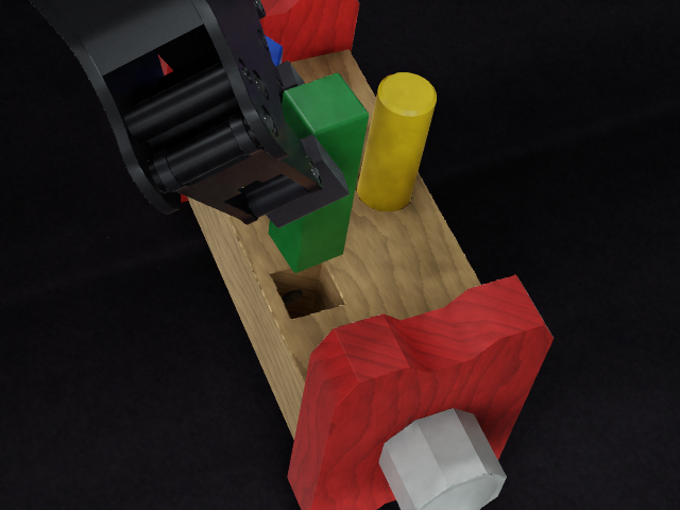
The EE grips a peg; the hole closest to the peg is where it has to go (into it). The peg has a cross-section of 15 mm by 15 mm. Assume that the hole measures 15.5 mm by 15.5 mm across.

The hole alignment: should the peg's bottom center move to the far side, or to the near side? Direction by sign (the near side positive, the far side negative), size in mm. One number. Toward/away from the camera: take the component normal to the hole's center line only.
-0.5
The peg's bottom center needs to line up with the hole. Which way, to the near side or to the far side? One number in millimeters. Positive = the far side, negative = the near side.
0.5
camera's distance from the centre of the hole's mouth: 36.0 cm
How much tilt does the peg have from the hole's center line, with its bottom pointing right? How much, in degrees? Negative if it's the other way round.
1
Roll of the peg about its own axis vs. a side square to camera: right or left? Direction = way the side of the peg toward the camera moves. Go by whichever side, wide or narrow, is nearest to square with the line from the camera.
right
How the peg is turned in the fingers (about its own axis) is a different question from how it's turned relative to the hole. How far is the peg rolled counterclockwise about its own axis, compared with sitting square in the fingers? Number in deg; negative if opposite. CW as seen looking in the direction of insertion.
14
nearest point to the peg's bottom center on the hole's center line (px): (315,244)
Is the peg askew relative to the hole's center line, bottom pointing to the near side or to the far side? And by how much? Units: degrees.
0°
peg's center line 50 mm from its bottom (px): (324,113)
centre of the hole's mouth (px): (307,288)
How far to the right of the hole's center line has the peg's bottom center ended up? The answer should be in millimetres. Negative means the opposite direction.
-2.4
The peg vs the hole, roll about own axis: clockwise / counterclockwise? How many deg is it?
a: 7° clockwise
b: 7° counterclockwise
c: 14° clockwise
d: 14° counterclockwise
b
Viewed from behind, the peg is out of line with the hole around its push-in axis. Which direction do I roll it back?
Clockwise
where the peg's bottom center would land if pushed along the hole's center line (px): (298,288)
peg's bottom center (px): (305,244)
